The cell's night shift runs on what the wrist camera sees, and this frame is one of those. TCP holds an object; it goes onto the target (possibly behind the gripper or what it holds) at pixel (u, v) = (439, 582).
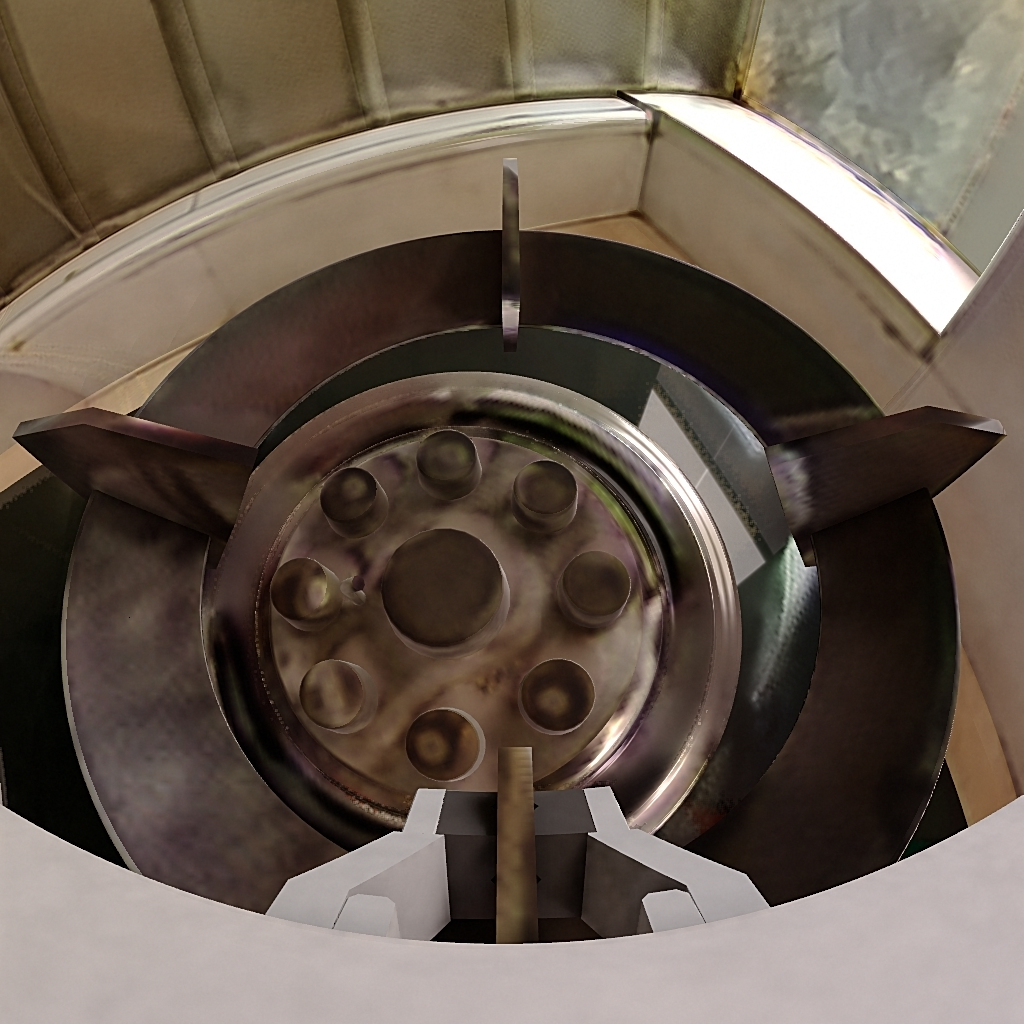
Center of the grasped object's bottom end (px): [511, 568]
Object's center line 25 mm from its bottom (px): [511, 525]
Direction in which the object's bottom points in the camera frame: [0.00, 0.54, 0.84]
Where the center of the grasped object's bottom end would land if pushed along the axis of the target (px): [511, 583]
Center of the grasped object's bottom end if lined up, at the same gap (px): [432, 567]
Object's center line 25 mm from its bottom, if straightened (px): [510, 535]
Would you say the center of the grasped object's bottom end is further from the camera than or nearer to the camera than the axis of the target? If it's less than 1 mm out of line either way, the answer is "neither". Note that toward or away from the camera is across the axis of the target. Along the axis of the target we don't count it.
Nearer
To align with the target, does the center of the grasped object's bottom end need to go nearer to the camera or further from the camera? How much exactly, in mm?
5.9 mm further
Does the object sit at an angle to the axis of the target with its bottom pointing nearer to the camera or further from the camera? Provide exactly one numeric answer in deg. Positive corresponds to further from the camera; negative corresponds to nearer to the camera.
-6.1
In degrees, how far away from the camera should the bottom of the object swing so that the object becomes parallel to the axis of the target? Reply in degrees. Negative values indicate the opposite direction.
6.1
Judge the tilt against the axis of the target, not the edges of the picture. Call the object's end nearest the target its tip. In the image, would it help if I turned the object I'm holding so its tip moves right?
Yes
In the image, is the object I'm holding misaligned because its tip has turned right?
No
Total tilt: 6.5°
